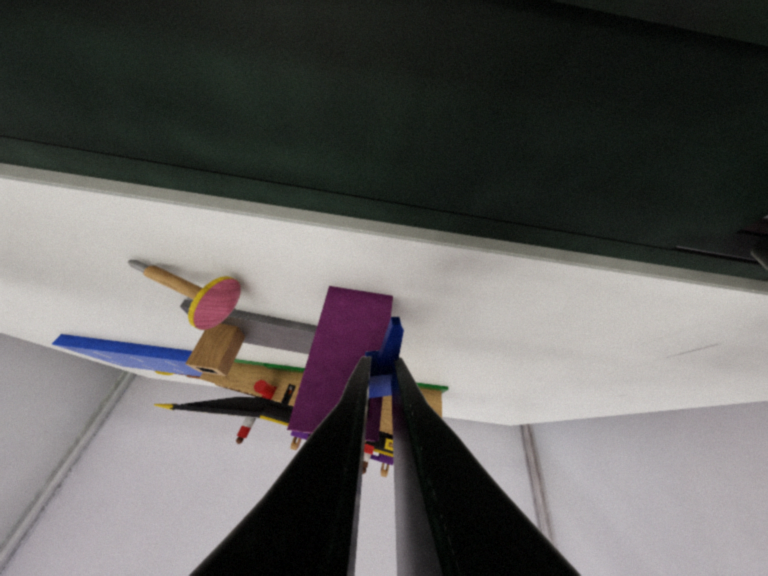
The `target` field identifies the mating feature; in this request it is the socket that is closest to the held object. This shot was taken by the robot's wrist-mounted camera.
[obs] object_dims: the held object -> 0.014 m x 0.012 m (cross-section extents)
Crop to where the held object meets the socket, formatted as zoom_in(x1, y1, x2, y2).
zoom_in(330, 320, 440, 430)
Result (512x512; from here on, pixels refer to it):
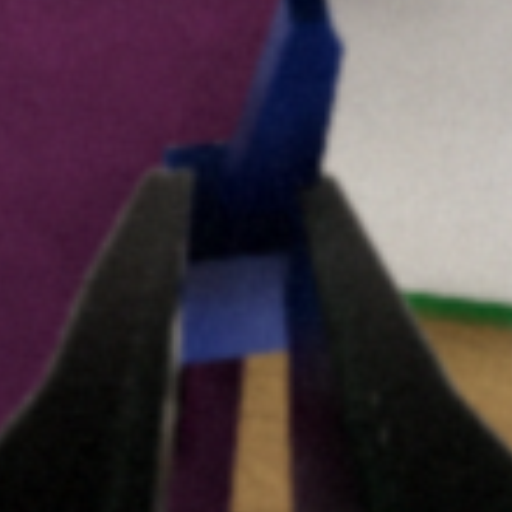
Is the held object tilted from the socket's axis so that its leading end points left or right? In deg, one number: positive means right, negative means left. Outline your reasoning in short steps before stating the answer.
Leading end at (232, 302)
50 mm back along its center line: (250, 66)
If it were straight, that would be at (301, 171)
The difference has a component of 48.4 px left
At about 12.73 px/mm, that's 48.4 / 12.73 = 3.8 mm
Its tail end leans asin(3.8 / 50) = 4° that way, so its leading end points right
Final answer: 4
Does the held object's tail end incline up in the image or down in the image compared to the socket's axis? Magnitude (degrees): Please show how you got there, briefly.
Leading end at (232, 302)
50 mm back along its center line: (250, 66)
If it were straight, that would be at (301, 171)
The difference has a component of 107.6 px up in the image
At about 12.47 px/mm, that's 107.6 / 12.47 = 8.6 mm
Its tail end leans asin(8.6 / 50) = 10° that way, so its leading end points down in the image
Final answer: 10° up
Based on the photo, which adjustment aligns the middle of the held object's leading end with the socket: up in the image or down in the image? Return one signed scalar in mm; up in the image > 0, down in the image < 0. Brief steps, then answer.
Leading end at (232, 302), socket at (132, 378)
Gap along the axis ≈ 10.6 mm
Pushed straight in, it lands at (223, 320)
Its miss has a component of 60.3 px up in the image
Scale that way ≈ 9.08 px/mm
Offset = 60.3 / 9.08 = 6.6 mm
Final answer: -6.6
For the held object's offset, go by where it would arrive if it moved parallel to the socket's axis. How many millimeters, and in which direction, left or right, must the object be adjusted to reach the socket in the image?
10.7 mm, left
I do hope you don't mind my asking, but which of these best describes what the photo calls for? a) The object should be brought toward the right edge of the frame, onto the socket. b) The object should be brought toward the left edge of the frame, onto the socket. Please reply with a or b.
b
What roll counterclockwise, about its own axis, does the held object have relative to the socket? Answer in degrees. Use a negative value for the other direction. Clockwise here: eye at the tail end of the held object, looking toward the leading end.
13
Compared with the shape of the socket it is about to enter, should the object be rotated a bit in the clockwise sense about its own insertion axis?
Yes
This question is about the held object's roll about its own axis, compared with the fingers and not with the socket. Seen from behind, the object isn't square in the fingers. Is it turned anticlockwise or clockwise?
anticlockwise
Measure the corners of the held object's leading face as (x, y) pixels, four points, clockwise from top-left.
(167, 258), (285, 244), (301, 349), (175, 365)
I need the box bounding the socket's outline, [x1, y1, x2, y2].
[50, 304, 208, 457]
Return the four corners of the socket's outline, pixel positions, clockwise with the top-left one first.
(75, 304), (208, 323), (192, 457), (50, 437)
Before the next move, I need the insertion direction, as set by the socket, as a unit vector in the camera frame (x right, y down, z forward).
[-0.12, 0.55, 0.83]
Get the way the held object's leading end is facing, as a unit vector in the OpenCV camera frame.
[-0.04, 0.69, 0.73]
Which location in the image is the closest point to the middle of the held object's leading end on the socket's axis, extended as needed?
(134, 365)
